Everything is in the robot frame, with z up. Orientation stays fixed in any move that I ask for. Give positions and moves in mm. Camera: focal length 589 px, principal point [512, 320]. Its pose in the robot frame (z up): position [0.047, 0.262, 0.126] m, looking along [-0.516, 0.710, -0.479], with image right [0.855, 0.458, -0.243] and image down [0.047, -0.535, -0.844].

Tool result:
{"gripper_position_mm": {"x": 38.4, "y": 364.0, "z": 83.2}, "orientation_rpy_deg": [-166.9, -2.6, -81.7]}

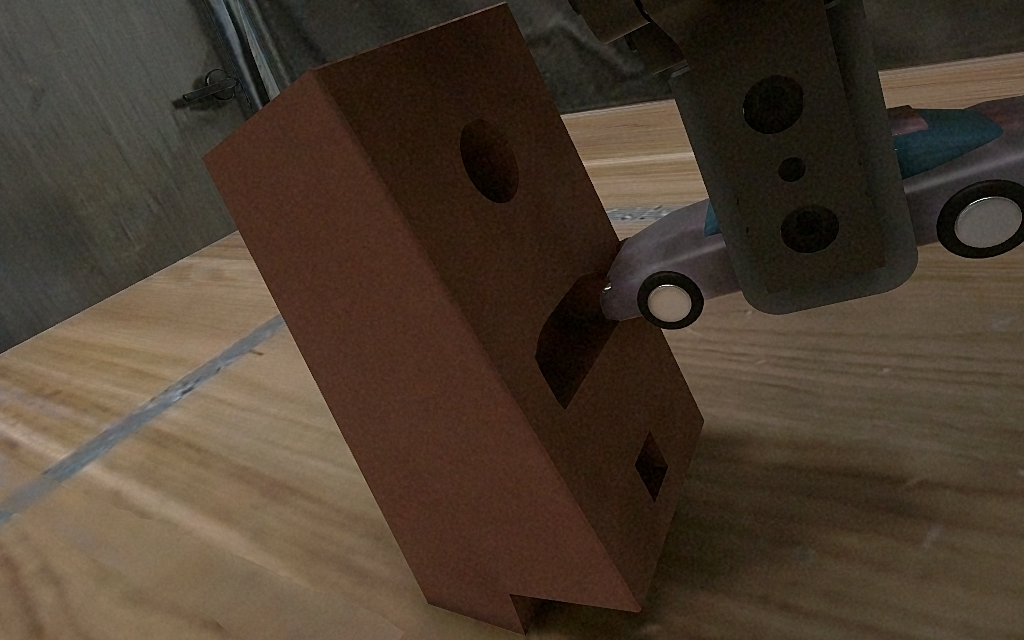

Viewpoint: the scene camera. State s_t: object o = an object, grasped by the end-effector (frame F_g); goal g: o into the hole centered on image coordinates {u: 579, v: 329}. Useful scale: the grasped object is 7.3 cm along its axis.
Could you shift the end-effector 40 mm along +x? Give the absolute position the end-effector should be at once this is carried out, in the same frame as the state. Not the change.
{"x": 78.4, "y": 364.0, "z": 83.2}
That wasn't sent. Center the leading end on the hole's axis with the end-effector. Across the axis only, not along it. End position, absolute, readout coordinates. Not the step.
{"x": 39.0, "y": 350.6, "z": 81.0}
